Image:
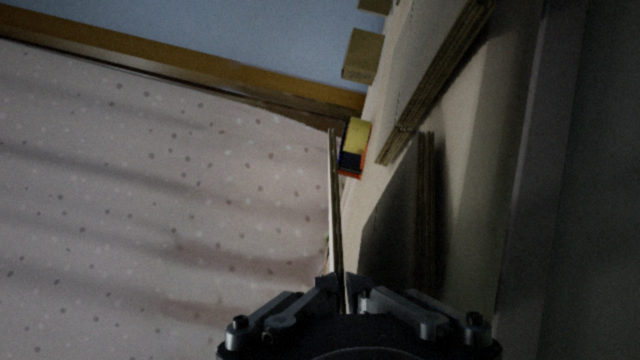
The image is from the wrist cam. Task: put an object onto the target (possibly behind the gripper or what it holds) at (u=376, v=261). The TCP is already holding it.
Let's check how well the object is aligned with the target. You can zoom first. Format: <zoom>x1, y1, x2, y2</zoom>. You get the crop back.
<zoom>170, 0, 530, 360</zoom>
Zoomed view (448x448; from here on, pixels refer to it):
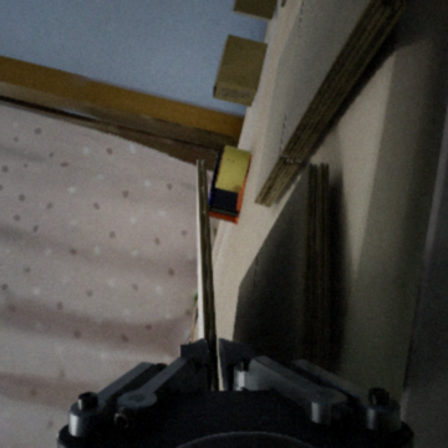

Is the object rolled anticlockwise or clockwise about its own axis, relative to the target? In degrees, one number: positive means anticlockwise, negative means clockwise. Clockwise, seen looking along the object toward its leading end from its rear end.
3

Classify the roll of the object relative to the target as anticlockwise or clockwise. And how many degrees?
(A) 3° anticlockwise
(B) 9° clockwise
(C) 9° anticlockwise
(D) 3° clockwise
A

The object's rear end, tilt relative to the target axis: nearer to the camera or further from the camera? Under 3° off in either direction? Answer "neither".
further

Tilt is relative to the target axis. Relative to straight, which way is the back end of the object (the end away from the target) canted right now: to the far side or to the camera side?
Far side

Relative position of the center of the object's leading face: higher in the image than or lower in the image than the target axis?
lower

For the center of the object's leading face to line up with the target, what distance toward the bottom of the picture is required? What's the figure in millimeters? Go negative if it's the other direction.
-17.6

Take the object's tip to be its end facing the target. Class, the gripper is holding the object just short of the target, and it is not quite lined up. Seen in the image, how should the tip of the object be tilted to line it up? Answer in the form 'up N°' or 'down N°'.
down 14°

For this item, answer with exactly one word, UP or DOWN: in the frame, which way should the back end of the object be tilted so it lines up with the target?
UP

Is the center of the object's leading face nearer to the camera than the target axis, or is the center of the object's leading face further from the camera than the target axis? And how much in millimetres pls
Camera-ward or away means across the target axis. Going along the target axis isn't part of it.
Unclear from this view: somewhere between 17.0 mm nearer and 3.0 mm further. I'd look again from closer, or from another side.

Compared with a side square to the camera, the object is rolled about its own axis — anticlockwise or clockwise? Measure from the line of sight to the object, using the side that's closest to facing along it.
anticlockwise

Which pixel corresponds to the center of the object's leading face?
(209, 336)

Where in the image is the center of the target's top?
(256, 325)

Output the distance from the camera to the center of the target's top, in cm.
35.4 cm

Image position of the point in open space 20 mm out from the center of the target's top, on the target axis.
(233, 319)

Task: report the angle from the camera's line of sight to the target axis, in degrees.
78°

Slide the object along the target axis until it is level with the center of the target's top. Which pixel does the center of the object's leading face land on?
(255, 347)
